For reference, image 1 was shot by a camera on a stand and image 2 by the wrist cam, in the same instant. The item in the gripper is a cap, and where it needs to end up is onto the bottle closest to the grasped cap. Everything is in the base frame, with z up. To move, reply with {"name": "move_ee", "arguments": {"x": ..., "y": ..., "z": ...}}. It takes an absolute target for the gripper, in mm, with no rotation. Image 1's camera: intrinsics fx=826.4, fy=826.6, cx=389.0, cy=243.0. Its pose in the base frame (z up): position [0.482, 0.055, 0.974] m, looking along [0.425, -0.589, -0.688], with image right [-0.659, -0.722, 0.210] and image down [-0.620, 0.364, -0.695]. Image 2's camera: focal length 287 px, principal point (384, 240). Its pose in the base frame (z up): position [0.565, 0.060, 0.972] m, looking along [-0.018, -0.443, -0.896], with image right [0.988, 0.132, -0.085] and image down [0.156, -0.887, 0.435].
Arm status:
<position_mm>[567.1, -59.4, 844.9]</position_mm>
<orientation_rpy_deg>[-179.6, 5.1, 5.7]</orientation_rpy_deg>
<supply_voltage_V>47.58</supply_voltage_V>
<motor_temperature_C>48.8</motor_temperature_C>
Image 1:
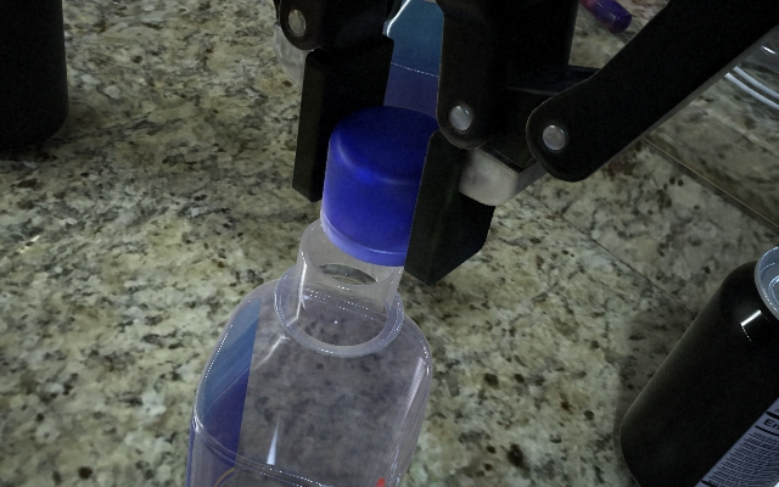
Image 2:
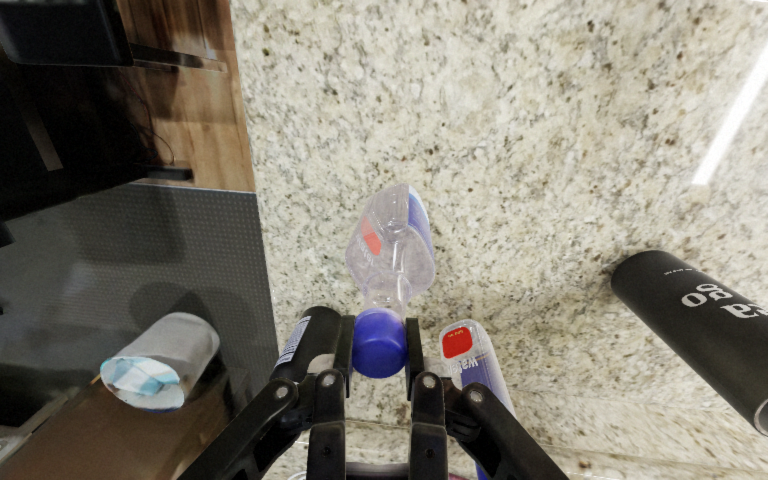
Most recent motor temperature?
48.8 C
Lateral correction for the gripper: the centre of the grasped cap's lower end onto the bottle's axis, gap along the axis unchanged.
{"name": "move_ee", "arguments": {"x": 568.7, "y": -52.5, "z": 844.9}}
